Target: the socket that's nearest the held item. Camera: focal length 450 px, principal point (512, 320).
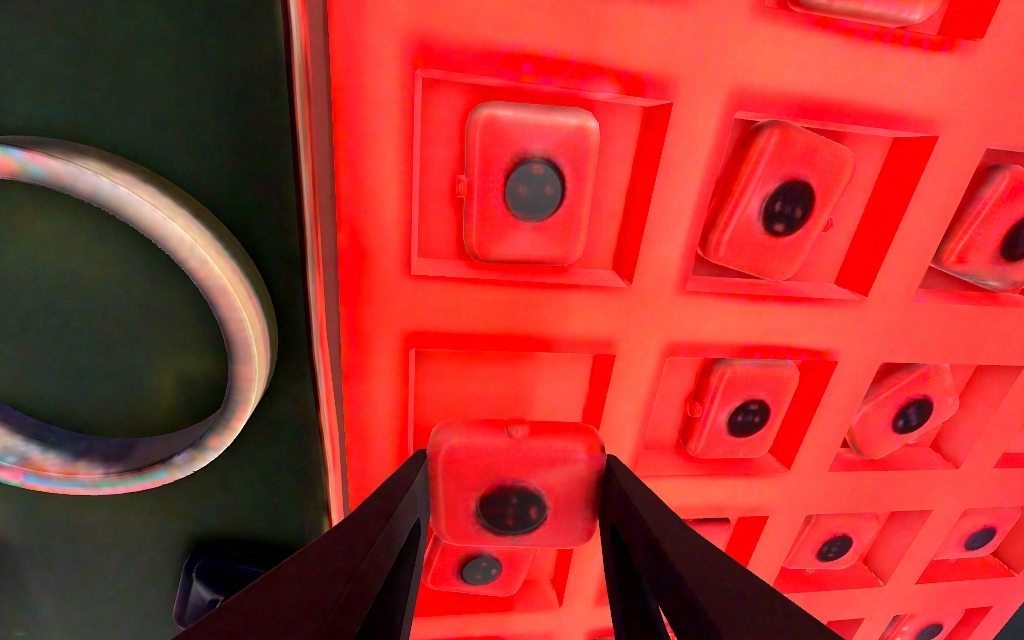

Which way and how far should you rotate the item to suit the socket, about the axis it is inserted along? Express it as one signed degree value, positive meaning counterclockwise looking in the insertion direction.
-4.6°
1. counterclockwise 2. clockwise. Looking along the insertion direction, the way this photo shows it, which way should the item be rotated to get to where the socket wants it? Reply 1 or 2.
2
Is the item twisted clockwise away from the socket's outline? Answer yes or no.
No
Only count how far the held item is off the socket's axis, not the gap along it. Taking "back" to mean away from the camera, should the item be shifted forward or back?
back
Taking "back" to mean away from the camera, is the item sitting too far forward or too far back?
too far forward
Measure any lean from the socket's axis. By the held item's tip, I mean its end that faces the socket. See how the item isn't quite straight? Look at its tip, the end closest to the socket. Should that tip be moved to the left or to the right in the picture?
Left
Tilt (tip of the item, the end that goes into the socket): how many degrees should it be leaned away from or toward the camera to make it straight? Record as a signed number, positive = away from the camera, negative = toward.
-1.5°
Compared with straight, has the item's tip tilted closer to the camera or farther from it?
Farther from the camera.
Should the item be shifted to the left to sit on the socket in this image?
No
